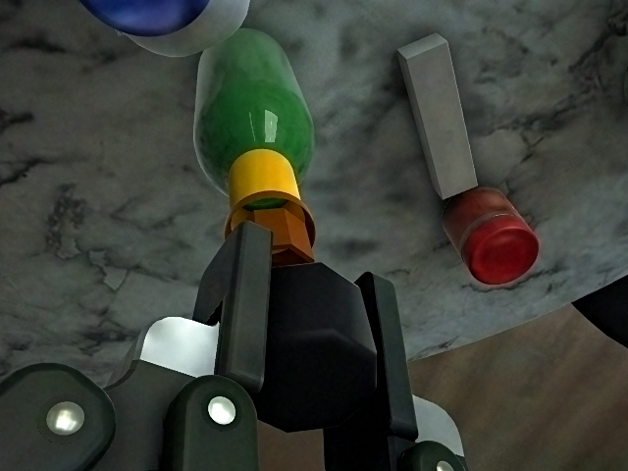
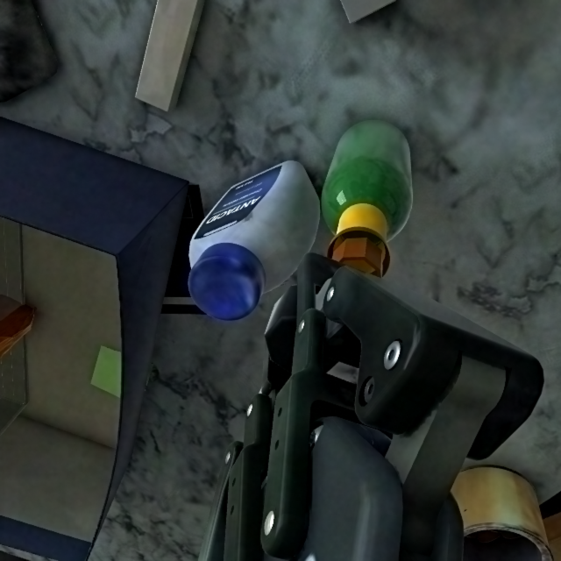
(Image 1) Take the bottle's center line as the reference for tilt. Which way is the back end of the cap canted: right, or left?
It's canted left.

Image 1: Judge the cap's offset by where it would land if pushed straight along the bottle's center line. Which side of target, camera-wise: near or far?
Near.

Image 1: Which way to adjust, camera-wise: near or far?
Far.

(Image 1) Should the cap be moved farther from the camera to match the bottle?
Yes

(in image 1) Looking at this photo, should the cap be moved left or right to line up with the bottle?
It should be moved left.

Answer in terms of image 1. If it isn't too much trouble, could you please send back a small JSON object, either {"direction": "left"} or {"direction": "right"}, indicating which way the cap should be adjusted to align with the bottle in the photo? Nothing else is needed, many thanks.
{"direction": "left"}
